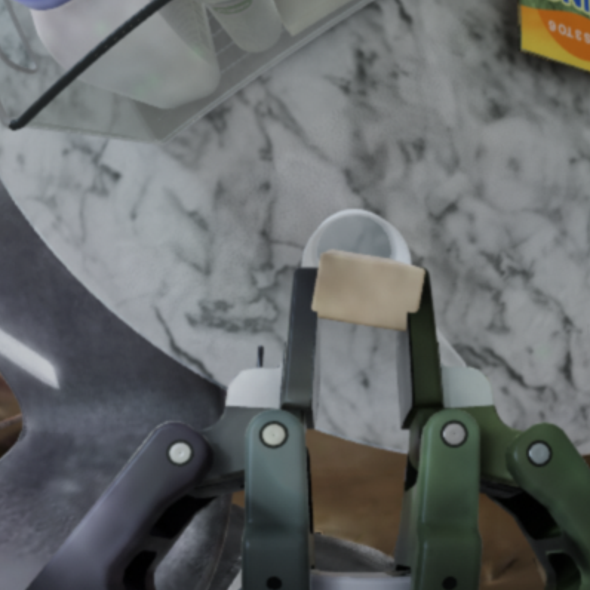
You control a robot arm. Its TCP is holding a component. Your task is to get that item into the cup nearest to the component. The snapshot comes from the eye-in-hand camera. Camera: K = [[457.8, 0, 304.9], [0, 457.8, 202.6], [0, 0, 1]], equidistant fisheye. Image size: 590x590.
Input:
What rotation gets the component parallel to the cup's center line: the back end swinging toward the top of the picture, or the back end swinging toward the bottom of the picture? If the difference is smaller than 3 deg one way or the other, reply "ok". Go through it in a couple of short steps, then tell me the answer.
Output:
Leading end at (358, 273)
50 mm back along its center line: (363, 283)
If it were straight, that would be at (363, 306)
The difference has a component of 22.2 px toward the top of the picture
At about 3.36 px/mm, that's 22.2 / 3.36 = 6.6 mm
Its back end leans asin(6.6 / 50) = 8° that way, so its leading end points toward the bottom of the picture
Final answer: down
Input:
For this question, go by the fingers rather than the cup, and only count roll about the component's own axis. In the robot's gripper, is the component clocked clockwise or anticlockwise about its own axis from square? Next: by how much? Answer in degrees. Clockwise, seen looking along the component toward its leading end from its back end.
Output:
clockwise, 9 deg
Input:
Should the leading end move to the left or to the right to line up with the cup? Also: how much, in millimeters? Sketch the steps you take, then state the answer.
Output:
Leading end at (358, 273), cup at (356, 267)
Gap along the axis ≈ 13.8 mm
Pushed straight in, it lands at (357, 267)
Its miss has a component of 0.4 px to the right
Scale that way ≈ 2.35 px/mm
Offset = 0.4 / 2.35 = 0.2 mm
Final answer: left, 0.2 mm
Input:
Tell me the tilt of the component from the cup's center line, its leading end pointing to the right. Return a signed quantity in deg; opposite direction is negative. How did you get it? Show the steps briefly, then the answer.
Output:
Leading end at (358, 273)
50 mm back along its center line: (363, 283)
If it were straight, that would be at (363, 306)
The difference has a component of 0.5 px to the left
At about 3.47 px/mm, that's 0.5 / 3.47 = 0.1 mm
Its back end leans asin(0.1 / 50) = 0° that way
Final answer: 0
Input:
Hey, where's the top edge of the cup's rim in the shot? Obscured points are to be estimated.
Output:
(357, 215)
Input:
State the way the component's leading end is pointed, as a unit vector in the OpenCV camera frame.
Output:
[0.08, 0.09, 0.99]
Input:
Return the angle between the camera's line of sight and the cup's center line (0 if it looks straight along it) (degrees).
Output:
11 deg
